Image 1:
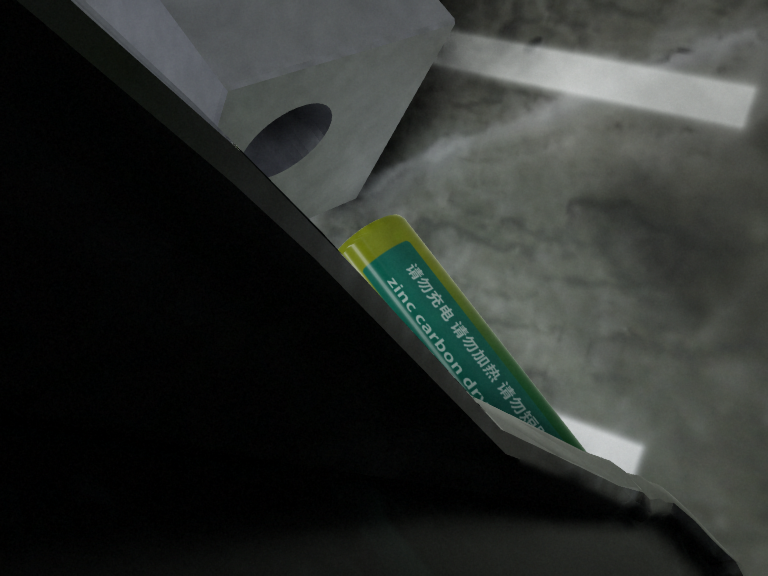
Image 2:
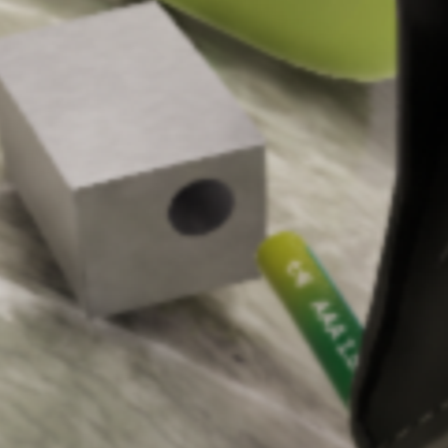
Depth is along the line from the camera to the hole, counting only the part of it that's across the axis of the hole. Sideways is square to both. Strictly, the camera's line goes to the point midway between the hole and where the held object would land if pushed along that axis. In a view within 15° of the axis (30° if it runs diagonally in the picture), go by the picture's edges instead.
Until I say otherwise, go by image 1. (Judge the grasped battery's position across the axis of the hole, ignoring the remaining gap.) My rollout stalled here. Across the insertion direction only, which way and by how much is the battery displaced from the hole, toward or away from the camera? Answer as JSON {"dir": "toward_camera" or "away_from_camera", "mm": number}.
{"dir": "toward_camera", "mm": 8}

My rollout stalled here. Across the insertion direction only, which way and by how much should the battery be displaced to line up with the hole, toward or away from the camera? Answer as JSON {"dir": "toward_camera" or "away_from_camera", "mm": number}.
{"dir": "away_from_camera", "mm": 8}

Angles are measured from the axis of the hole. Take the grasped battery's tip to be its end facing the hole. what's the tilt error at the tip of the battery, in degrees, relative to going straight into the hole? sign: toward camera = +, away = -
-2°
